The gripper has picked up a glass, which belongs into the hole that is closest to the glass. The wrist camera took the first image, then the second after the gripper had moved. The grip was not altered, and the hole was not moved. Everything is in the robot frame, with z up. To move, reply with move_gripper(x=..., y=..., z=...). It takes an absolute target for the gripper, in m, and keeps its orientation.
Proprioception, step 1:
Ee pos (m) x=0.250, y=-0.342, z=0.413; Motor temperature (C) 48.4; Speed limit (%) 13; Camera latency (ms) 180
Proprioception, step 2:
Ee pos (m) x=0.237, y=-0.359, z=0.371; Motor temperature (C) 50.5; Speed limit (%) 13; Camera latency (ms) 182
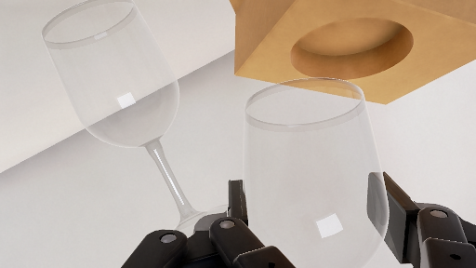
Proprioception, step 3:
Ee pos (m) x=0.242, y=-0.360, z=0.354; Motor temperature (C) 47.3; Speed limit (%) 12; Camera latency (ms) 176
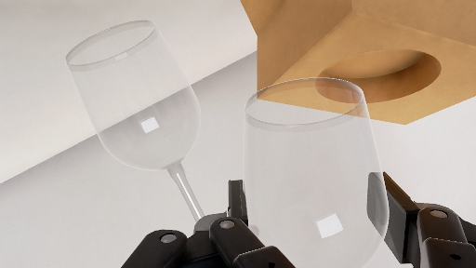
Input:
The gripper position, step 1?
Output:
x=0.250, y=-0.342, z=0.413

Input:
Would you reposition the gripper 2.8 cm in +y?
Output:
move_gripper(x=0.242, y=-0.332, z=0.354)
